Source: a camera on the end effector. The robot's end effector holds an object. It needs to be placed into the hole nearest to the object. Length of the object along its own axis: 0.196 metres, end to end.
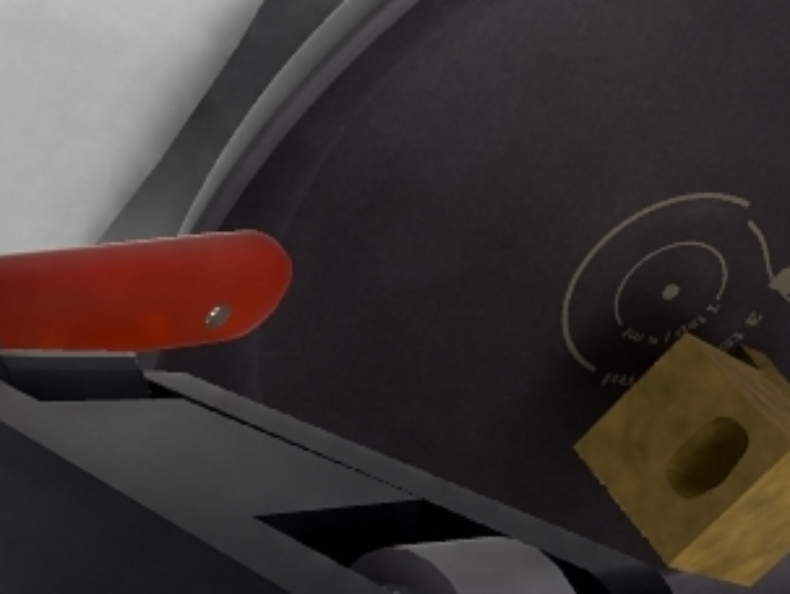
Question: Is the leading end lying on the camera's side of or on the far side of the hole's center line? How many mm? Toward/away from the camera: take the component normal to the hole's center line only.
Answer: far side, 1.1 mm

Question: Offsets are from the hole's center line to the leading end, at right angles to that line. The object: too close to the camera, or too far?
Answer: Too far

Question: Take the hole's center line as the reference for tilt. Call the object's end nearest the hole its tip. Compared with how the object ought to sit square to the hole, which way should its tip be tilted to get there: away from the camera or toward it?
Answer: Toward it

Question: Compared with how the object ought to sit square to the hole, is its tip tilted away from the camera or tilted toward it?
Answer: Away from the camera
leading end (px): (276, 282)
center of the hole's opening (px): (707, 458)
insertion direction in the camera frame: [0.70, 0.25, 0.67]
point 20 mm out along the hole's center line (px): (667, 443)
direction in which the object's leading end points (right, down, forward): [0.69, -0.10, 0.72]
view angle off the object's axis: 43°
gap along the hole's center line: 151.6 mm
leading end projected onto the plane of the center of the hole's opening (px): (706, 449)
